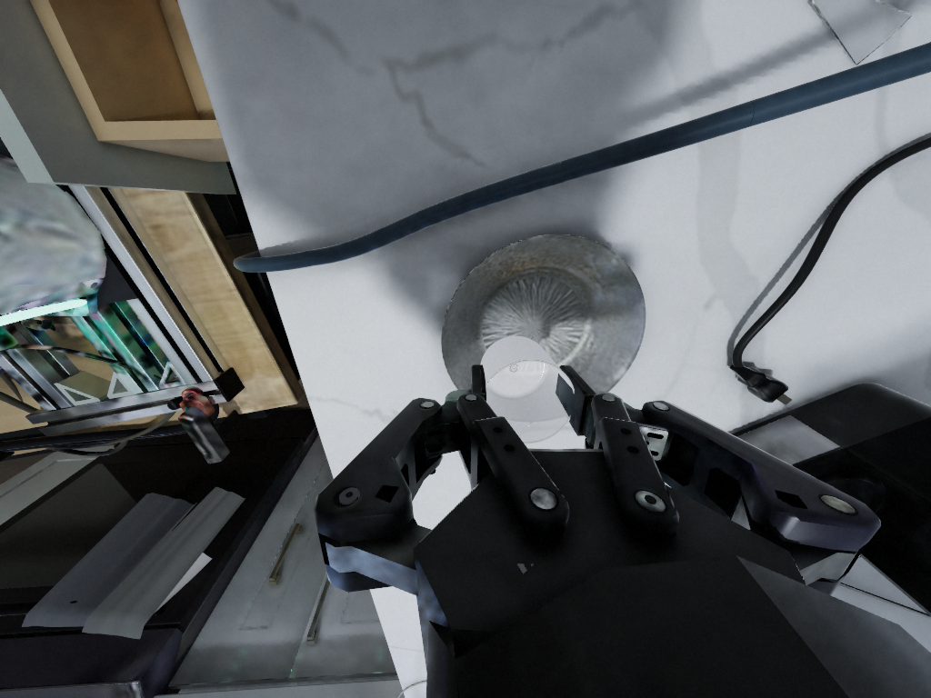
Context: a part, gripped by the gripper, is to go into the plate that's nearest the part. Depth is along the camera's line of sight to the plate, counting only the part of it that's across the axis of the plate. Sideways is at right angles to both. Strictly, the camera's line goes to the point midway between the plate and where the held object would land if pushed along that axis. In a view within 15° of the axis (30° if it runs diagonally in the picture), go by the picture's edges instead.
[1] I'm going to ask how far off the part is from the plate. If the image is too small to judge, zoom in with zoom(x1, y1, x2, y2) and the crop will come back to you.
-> zoom(290, 140, 770, 620)
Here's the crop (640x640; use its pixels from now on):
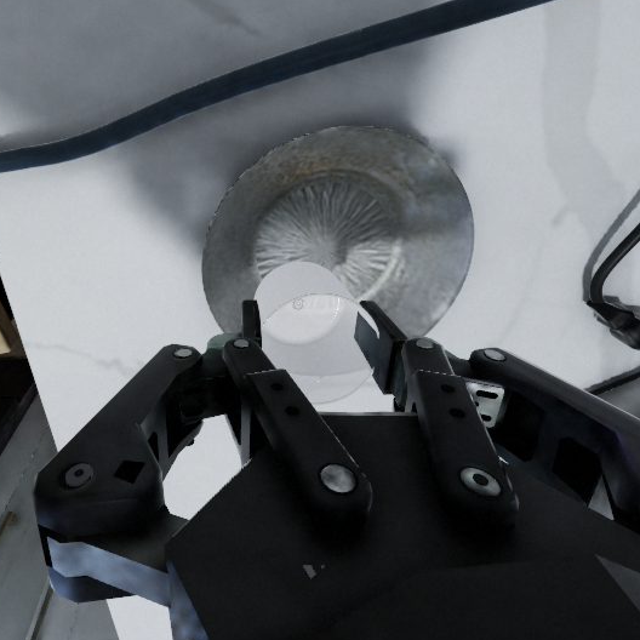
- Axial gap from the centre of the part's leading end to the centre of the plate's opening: 5.1 mm

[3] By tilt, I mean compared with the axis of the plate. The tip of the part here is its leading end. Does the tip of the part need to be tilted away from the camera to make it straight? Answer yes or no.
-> no

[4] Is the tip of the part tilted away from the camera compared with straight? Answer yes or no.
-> yes
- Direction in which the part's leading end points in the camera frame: [0.01, -0.31, 0.95]
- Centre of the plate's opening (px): (336, 270)
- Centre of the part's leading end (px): (298, 303)
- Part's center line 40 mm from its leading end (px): (313, 341)
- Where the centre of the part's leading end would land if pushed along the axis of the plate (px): (296, 298)

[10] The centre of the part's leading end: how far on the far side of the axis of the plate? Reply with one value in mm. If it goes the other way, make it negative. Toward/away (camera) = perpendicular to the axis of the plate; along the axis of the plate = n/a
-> 4.3

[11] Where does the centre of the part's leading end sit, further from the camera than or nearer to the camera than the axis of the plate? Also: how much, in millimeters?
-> Further, 4.3 mm
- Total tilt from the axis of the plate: 8°
